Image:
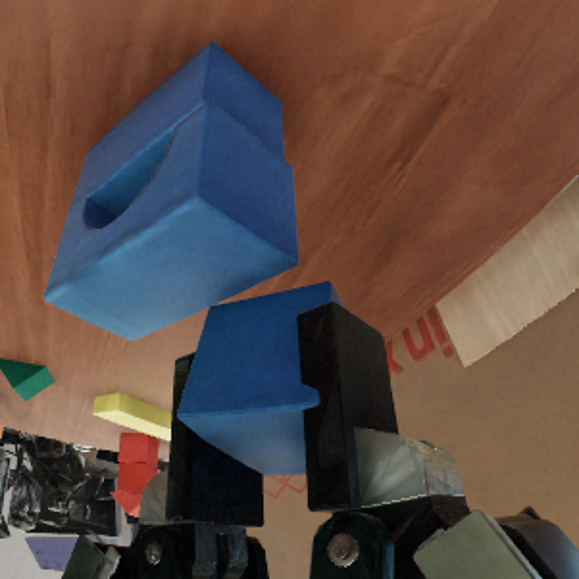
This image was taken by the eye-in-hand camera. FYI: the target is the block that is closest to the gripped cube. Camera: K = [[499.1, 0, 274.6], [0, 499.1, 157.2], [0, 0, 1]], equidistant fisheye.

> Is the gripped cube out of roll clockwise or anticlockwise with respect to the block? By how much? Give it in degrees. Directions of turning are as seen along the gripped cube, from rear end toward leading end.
Clockwise, 15°

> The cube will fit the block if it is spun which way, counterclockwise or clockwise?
counterclockwise

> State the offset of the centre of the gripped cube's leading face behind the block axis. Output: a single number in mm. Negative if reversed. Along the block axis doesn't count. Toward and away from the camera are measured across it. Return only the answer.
5.6

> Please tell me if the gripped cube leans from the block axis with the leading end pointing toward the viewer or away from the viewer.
Away

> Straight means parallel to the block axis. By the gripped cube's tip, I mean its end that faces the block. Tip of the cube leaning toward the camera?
No

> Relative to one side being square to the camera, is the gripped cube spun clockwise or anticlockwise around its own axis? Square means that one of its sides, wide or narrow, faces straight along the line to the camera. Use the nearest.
Anticlockwise

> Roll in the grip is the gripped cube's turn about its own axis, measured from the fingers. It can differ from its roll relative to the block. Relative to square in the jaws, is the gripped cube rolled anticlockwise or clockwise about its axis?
Clockwise

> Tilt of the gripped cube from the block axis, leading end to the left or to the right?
Right

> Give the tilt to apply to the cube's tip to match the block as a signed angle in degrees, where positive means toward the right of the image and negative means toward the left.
-10°
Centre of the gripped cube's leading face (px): [294, 334]
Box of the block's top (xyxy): [41, 197, 302, 343]
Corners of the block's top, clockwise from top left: [41, 300], [197, 197], [302, 265], [131, 343]
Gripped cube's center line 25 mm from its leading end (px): [281, 430]
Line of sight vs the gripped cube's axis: 53°
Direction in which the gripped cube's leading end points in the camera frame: [0.13, -0.53, 0.84]
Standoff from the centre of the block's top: 7.6 mm
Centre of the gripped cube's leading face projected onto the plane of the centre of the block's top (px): [293, 306]
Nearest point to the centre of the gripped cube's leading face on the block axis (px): [152, 317]
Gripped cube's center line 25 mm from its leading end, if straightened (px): [299, 439]
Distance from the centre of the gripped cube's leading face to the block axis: 32.3 mm
